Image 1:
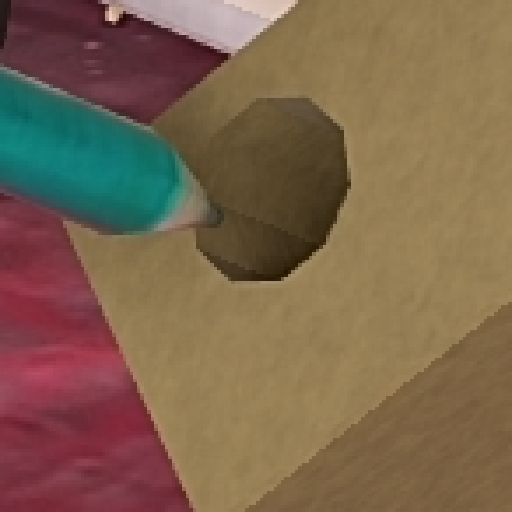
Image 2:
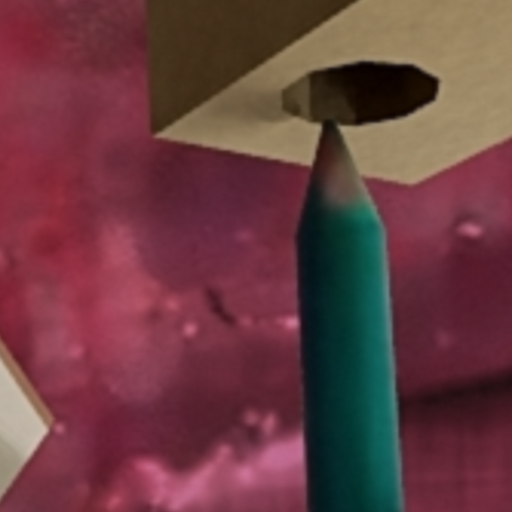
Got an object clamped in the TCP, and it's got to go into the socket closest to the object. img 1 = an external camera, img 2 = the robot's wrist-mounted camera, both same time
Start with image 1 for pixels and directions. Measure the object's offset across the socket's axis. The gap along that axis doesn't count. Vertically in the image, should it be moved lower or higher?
Higher
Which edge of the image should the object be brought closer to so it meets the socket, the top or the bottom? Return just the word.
top
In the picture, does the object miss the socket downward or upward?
It misses downward in the picture.
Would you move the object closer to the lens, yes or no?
Yes
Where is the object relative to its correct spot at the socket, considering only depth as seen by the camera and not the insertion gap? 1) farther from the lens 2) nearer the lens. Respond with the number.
1
